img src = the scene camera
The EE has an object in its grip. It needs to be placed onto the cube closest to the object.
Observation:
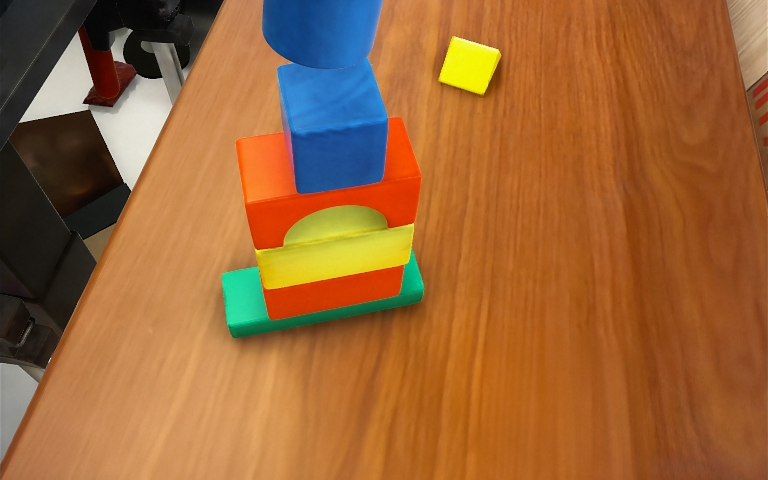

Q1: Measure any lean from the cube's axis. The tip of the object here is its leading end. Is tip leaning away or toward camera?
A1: toward
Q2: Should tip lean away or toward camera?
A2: away
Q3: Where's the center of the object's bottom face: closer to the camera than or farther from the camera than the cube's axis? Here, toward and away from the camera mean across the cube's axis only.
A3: closer
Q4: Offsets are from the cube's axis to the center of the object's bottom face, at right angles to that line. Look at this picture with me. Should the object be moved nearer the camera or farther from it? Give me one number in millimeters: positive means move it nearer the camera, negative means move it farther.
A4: -1.9 mm
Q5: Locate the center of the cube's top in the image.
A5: (331, 90)
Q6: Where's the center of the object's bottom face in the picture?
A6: (318, 35)
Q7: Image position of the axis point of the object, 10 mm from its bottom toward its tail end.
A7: (322, 3)
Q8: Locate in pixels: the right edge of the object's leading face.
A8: (372, 42)
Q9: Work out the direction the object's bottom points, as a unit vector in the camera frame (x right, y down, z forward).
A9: [-0.19, 0.60, 0.78]
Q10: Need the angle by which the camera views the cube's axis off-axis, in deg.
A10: 46.3°
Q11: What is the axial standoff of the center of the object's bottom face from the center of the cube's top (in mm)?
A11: 21.8 mm
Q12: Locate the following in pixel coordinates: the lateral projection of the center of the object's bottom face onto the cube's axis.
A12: (329, 31)
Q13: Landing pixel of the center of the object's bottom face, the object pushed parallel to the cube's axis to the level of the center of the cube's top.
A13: (320, 94)
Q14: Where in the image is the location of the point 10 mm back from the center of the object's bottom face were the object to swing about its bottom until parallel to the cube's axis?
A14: (316, 4)
